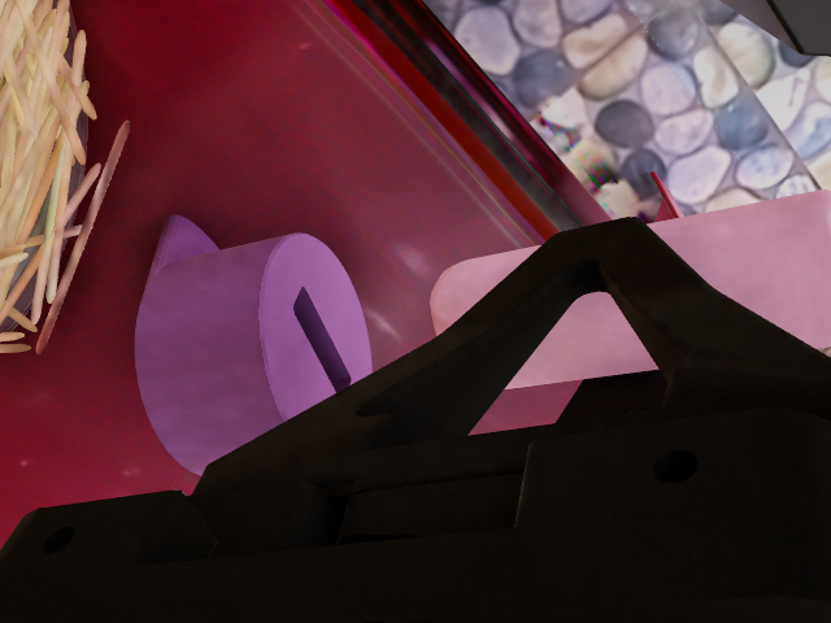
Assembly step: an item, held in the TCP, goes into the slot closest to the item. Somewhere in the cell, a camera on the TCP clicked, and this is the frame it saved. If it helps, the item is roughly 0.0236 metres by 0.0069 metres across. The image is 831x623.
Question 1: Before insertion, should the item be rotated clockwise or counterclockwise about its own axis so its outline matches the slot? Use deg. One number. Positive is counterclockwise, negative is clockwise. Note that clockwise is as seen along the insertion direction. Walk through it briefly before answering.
Across its leading end, its midline runs from (426, 295) to (456, 370)
Matched to the slot, that would run from (424, 298) to (458, 367)
So it's rolled about 7° clockwise
Answer: 7

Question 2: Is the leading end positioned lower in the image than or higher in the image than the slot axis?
Lower

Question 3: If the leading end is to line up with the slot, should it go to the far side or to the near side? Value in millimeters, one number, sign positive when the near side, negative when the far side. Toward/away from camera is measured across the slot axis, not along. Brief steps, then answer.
Leading end at (441, 333), slot at (323, 345)
Gap along the axis ≈ 27.3 mm
Pushed straight in, it lands at (306, 357)
Its miss has a component of 18.5 px to the near side
Scale that way ≈ 2.41 px/mm
Offset = 18.5 / 2.41 = 7.7 mm
Answer: -7.7

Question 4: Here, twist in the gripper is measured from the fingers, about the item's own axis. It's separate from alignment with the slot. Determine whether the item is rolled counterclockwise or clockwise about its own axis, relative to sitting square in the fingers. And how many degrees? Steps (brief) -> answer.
Across its leading end, its midline runs from (426, 295) to (456, 370)
Square in the fingers, that would run from (424, 298) to (457, 367)
So it's rolled about 7° clockwise
Answer: Clockwise, 7°

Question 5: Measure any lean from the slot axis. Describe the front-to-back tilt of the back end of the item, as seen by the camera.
Leaning toward the camera

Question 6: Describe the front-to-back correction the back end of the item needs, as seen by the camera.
Leaning away from the camera
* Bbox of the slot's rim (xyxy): [291, 284, 352, 404]
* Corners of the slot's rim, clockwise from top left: (303, 284), (352, 379), (342, 404), (291, 308)
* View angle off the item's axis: 66°
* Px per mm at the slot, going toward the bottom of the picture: 5.1
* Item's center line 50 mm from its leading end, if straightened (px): (734, 282)
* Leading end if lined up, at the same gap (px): (453, 322)
